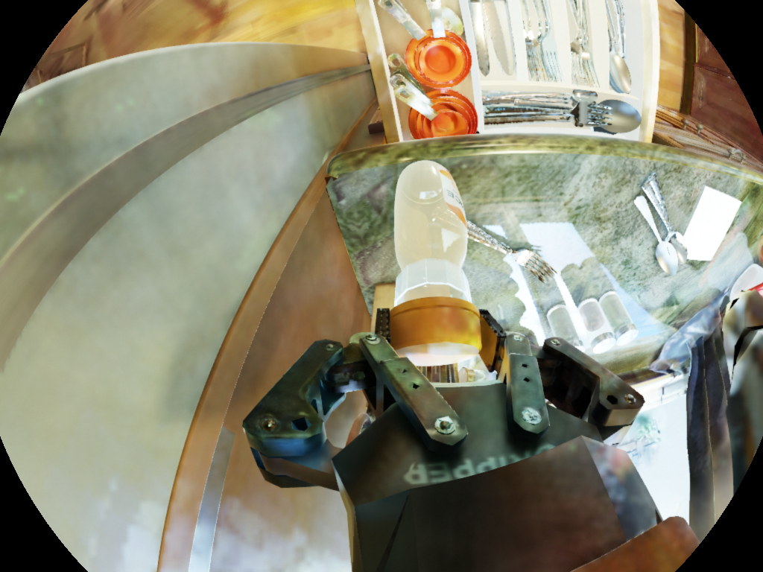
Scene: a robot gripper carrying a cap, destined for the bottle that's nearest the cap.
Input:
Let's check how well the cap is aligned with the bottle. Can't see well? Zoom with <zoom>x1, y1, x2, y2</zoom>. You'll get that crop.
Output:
<zoom>350, 210, 520, 380</zoom>
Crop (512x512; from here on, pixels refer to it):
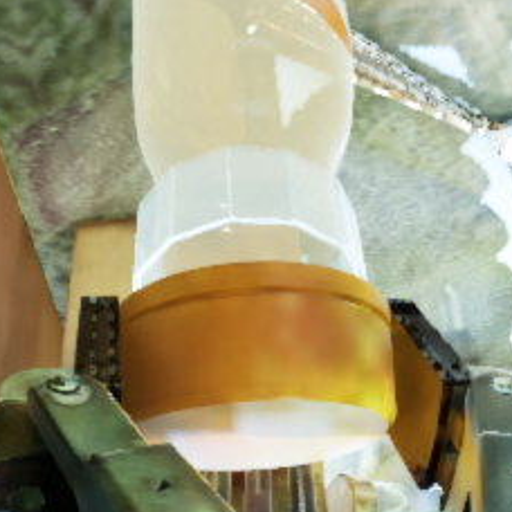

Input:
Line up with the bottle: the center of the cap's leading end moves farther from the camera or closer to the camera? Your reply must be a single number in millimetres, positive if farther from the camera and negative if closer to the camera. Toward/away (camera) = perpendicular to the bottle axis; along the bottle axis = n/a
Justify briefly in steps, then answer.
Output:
Leading end at (249, 321), bottle at (249, 302)
Gap along the axis ≈ 7.1 mm
Pushed straight on, it lands at (247, 294)
Its miss has a component of 8.2 px closer to the camera
Scale that way ≈ 3.24 px/mm
Offset = 8.2 / 3.24 = 2.5 mm
=> 2.5

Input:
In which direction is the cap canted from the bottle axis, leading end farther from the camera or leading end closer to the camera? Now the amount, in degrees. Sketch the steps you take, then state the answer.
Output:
Leading end at (249, 321)
20 mm back along its center line: (253, 421)
If it were straight, that would be at (253, 408)
The difference has a component of 15.8 px farther from the camera
At about 2.95 px/mm, that's 15.8 / 2.95 = 5.4 mm
Its back end leans asin(5.4 / 20) = 16° that way, so its leading end points closer to the camera
=> Closer, 16°

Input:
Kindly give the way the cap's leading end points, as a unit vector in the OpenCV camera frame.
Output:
[0.03, -0.87, 0.49]

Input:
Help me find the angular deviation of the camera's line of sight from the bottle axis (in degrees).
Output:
50°

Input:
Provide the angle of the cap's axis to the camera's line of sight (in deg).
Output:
67°

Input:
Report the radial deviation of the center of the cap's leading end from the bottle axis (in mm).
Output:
2.5 mm
